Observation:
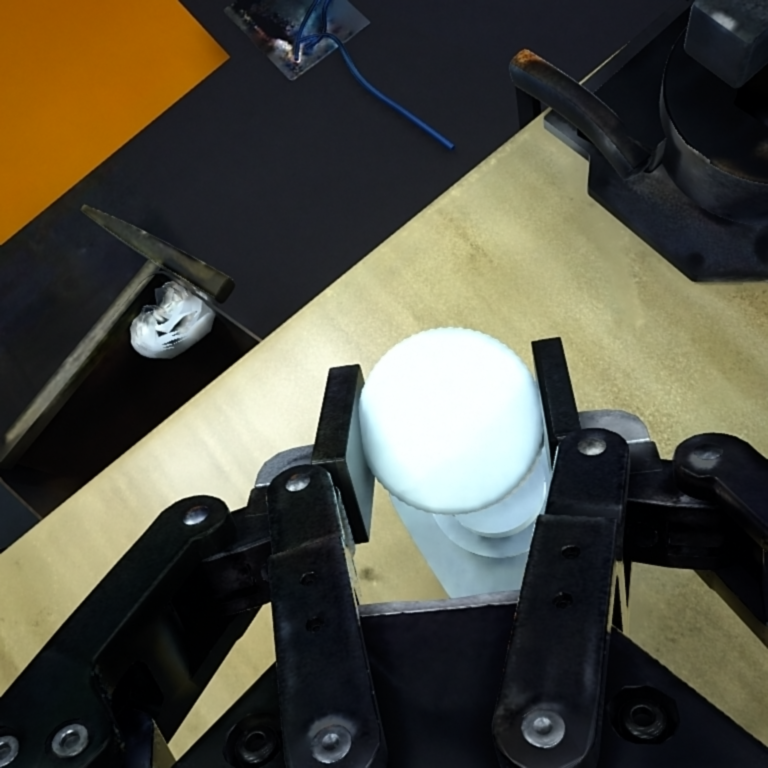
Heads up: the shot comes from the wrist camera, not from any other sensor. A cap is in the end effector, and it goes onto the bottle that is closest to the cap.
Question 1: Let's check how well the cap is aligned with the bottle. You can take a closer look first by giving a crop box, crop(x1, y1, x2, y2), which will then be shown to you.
crop(340, 280, 640, 580)
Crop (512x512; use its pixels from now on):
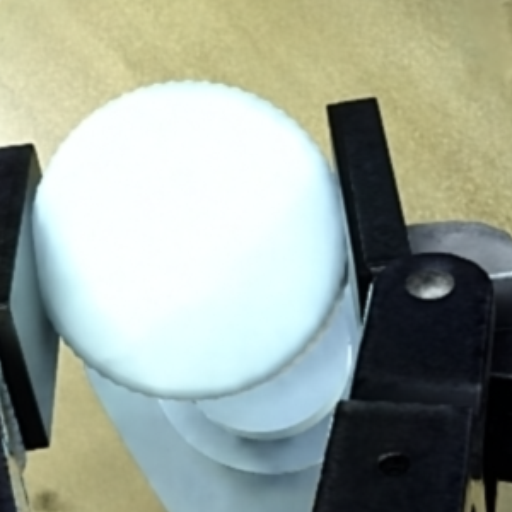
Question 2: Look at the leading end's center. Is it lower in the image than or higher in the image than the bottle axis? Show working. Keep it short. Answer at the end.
Leading end at (201, 247), bottle at (258, 341)
Gap along the axis ≈ 33.2 mm
Pushed straight on, it lands at (228, 297)
Its miss has a component of 45.9 px toward the top of the picture
Scale that way ≈ 6.22 px/mm
Offset = 45.9 / 6.22 = 7.4 mm
Final answer: higher
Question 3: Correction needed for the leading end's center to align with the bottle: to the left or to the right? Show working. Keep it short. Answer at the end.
Leading end at (201, 247), bottle at (258, 341)
Gap along the axis ≈ 33.2 mm
Pushed straight on, it lands at (228, 297)
Its miss has a component of 28.3 px to the left
Scale that way ≈ 6.32 px/mm
Offset = 28.3 / 6.32 = 4.5 mm
Final answer: right
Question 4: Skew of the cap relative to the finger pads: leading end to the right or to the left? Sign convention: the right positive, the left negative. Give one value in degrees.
2
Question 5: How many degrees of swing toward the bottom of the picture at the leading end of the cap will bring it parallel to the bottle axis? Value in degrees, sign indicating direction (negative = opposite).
11
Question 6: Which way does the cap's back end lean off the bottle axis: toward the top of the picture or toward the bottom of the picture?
down
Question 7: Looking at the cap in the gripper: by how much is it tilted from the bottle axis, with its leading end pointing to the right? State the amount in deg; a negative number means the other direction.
-1
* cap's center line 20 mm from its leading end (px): (183, 238)
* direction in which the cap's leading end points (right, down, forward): [0.20, 0.10, 0.97]
